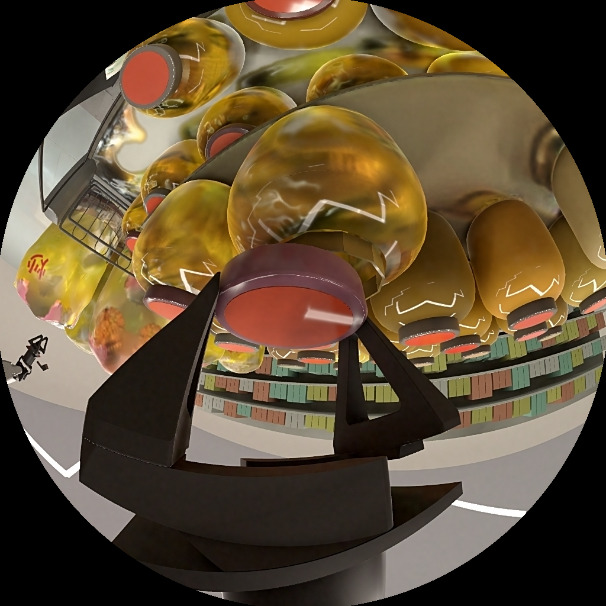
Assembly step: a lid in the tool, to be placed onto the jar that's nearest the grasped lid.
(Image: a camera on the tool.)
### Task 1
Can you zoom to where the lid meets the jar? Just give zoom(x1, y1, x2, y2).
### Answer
zoom(80, 100, 450, 470)
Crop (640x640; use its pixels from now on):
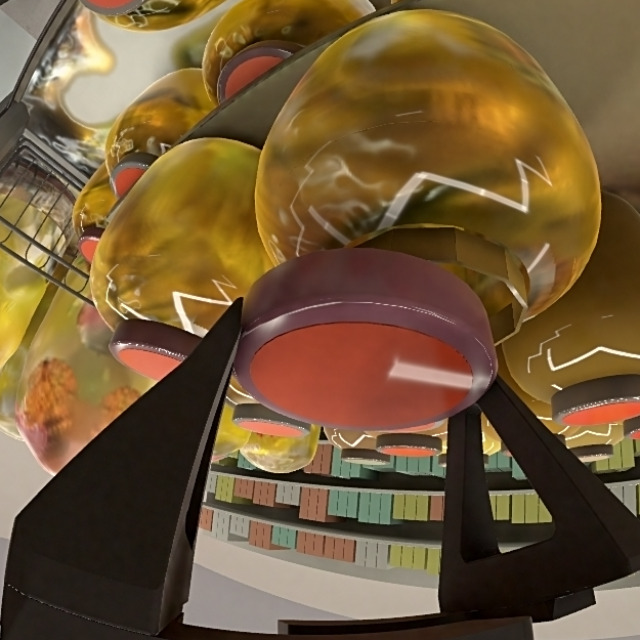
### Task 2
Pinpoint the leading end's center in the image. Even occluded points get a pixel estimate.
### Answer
[363, 341]
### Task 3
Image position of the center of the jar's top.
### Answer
[428, 319]
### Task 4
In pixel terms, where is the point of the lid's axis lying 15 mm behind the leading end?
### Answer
[361, 388]
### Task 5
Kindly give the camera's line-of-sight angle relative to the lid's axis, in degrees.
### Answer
56.8°
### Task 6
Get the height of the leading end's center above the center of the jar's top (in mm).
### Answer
11.6 mm
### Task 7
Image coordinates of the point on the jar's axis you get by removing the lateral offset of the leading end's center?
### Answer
[428, 353]
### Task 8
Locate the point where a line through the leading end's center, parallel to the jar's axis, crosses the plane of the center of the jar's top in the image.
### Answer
[366, 307]
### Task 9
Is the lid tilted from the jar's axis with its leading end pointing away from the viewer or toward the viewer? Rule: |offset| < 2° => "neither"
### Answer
away
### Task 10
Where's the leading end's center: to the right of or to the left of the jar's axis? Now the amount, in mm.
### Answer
left, 19.3 mm
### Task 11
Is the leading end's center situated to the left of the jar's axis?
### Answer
yes
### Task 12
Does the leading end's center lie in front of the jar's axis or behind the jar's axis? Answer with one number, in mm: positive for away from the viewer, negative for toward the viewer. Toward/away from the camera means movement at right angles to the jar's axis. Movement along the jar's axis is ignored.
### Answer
-5.5
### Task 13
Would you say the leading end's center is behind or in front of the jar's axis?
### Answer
in front
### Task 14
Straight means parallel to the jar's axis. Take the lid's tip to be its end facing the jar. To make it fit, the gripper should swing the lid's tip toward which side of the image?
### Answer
Right
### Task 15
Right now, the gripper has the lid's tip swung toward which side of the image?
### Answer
Left
